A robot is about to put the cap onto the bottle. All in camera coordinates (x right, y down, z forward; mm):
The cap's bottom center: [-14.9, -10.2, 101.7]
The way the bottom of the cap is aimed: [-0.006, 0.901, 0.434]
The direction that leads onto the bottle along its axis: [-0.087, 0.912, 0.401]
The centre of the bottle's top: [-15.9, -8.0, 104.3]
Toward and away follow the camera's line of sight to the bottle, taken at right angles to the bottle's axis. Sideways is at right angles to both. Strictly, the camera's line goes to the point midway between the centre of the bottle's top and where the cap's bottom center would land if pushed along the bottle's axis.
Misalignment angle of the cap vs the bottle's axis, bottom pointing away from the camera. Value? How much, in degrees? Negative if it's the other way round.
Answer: +1
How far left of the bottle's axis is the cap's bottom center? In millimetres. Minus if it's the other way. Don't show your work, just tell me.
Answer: -0.6
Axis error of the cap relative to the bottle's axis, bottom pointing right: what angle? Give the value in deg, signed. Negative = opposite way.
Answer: +5
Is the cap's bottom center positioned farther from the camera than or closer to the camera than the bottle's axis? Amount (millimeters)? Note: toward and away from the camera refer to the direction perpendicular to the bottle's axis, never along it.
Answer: closer, 1.6 mm
